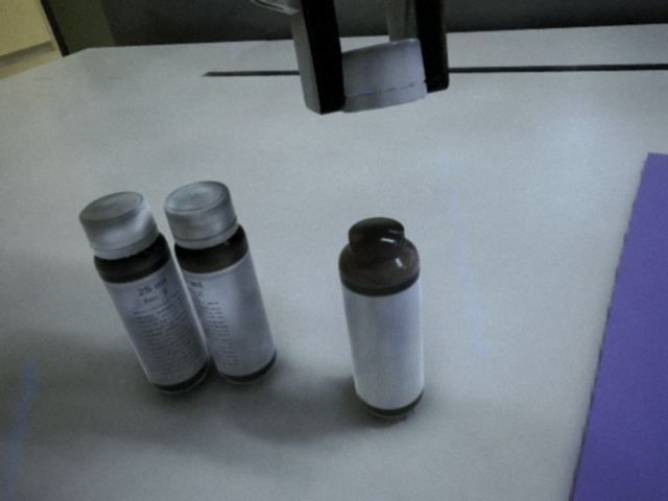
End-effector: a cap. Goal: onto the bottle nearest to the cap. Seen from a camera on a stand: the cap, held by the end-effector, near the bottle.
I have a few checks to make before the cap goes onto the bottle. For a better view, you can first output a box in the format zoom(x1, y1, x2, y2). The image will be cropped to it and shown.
zoom(220, 0, 550, 330)
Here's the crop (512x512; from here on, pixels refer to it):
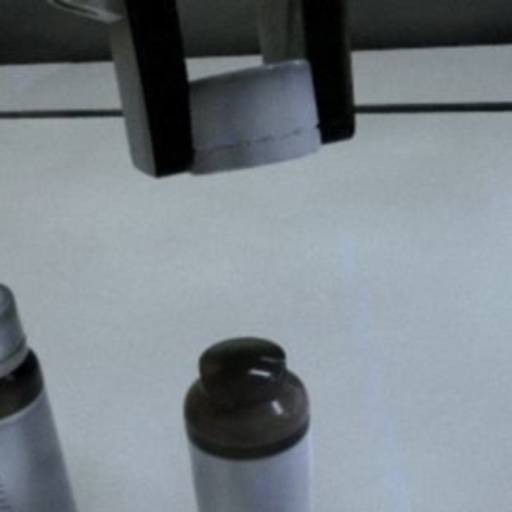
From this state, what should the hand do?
Tilt the cap's top 4.7° right and 14.8° towards the camera, pivoting on its leading end. Move the cap 4.5 mm left and 0.9 mm towards the camera. Then push it straight on.
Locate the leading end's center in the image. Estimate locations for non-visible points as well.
(253, 162)
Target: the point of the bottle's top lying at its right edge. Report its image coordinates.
(285, 356)
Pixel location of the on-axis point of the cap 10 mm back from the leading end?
(243, 96)
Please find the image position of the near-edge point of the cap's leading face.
(253, 167)
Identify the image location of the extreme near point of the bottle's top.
(243, 384)
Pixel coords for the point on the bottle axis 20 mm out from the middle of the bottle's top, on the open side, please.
(233, 260)
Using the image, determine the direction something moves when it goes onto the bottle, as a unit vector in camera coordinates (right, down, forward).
[0.12, 0.82, 0.56]
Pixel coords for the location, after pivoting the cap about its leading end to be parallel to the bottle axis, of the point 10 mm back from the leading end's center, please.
(249, 97)
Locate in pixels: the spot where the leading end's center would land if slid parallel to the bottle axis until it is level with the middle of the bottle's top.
(266, 355)
